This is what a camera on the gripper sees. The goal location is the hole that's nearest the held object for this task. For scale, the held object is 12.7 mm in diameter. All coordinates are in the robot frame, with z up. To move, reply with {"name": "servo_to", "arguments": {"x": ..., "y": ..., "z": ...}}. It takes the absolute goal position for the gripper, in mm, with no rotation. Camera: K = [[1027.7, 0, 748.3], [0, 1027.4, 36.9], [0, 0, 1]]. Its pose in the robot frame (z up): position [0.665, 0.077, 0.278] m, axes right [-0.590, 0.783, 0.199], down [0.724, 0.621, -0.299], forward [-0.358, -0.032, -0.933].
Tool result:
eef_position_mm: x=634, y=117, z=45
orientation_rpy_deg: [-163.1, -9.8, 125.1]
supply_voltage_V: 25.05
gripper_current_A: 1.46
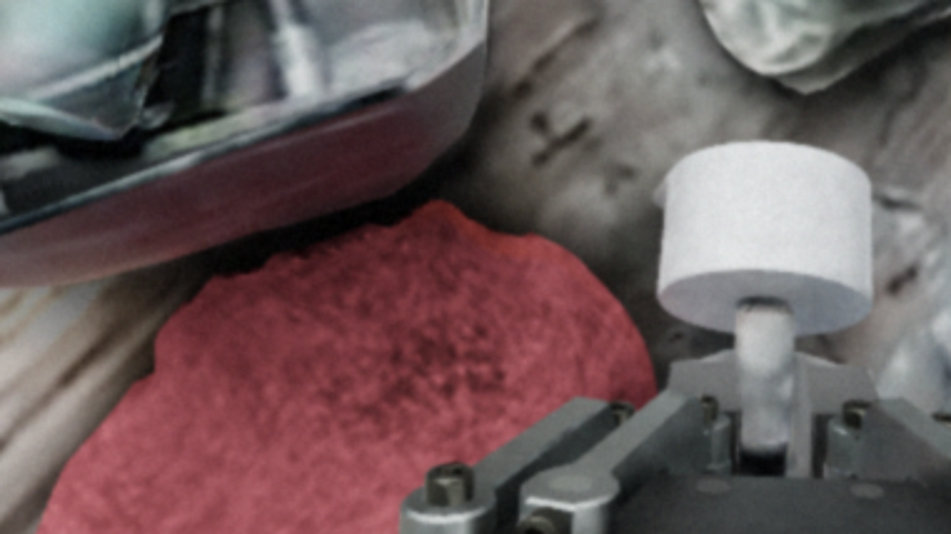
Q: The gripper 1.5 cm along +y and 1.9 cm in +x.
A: {"name": "servo_to", "arguments": {"x": 653, "y": 132, "z": 45}}
